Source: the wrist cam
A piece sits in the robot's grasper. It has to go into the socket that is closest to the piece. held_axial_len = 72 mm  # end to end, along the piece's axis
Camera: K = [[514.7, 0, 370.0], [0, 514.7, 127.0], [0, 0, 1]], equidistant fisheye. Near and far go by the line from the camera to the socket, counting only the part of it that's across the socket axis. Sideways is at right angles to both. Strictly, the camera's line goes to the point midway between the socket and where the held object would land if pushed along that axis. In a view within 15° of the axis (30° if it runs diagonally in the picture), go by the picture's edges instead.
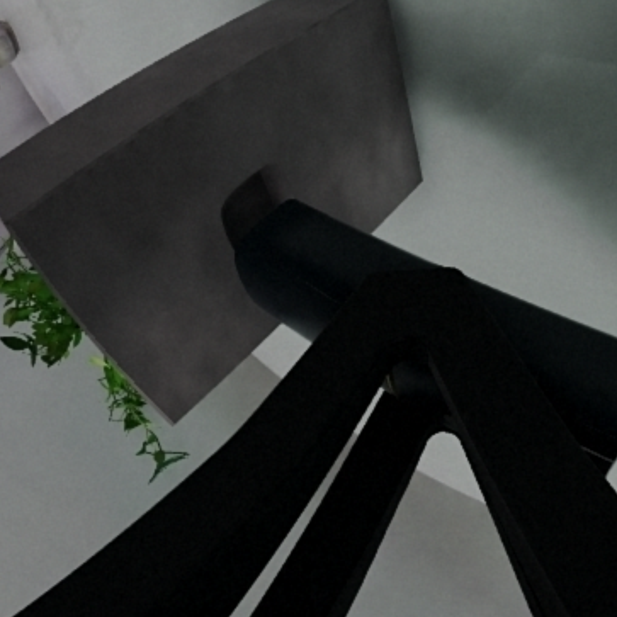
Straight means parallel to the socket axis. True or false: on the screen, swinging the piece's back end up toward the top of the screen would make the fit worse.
False
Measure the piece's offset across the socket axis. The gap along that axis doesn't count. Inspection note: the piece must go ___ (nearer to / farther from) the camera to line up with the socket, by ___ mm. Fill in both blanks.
Farther from, 4.2 mm
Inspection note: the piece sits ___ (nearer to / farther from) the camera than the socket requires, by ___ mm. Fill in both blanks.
Nearer to, 4.2 mm
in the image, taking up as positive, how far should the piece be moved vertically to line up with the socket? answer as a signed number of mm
+6.1 mm
